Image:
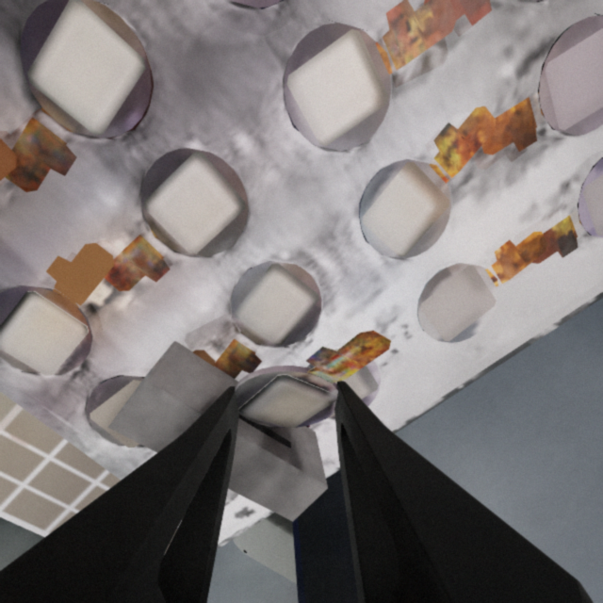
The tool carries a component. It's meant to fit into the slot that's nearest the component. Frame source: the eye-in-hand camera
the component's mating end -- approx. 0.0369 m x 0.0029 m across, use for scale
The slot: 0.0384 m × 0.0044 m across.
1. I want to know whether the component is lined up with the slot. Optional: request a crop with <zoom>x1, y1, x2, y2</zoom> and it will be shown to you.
<zoom>160, 240, 430, 510</zoom>
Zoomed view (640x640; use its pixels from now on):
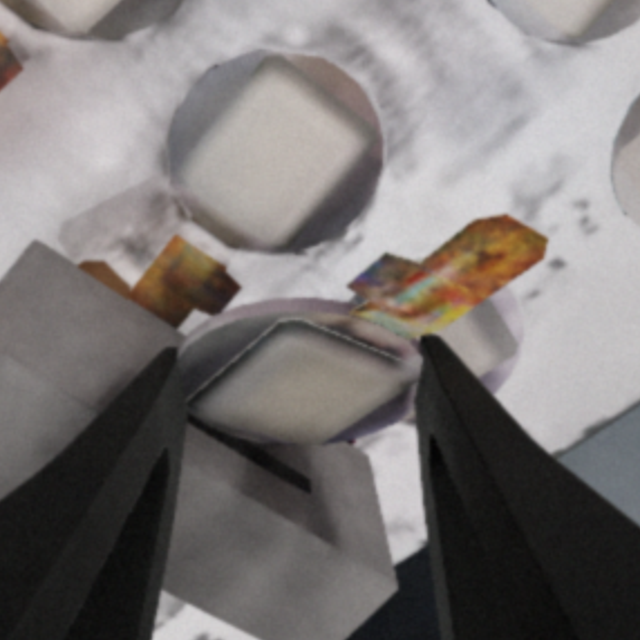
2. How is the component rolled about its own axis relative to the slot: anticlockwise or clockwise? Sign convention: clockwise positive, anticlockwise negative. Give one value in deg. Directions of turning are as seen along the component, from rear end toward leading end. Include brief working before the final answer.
Across its leading end, its midline runs from (201, 420) to (272, 440)
Matched to the slot, that would run from (203, 412) to (271, 448)
So it's rolled about 11° anticlockwise
Answer: -11
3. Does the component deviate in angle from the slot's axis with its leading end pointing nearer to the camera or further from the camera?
further
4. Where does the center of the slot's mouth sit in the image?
(230, 439)
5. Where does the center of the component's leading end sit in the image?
(237, 430)
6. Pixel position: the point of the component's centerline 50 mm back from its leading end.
(415, 297)
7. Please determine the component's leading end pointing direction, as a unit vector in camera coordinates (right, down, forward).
[-0.58, 0.60, 0.55]
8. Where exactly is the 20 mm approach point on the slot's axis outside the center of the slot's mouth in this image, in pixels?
(302, 363)
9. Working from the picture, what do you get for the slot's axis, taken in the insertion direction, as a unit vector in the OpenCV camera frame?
[-0.66, 0.74, 0.15]
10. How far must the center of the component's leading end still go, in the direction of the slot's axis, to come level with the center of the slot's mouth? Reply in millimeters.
2.2 mm
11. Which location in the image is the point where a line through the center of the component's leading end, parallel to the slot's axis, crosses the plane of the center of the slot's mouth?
(230, 438)
